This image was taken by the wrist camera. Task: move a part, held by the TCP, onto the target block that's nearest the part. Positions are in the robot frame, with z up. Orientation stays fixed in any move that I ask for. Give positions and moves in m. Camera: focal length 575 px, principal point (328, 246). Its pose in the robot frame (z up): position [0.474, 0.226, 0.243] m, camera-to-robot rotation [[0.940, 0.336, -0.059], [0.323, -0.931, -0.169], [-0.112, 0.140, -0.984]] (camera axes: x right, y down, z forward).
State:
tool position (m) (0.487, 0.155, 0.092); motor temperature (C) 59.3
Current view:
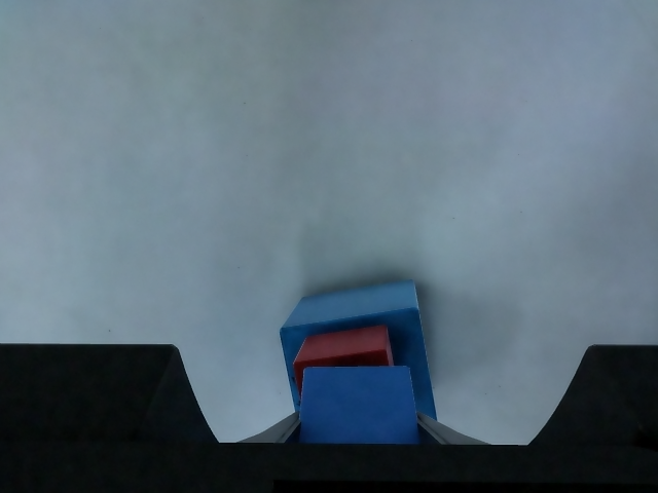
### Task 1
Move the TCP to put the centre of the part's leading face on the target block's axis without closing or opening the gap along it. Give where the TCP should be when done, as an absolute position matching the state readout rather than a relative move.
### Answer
(0.485, 0.152, 0.092)

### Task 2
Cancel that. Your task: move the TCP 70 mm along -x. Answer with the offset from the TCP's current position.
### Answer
(-0.070, 0.000, 0.000)
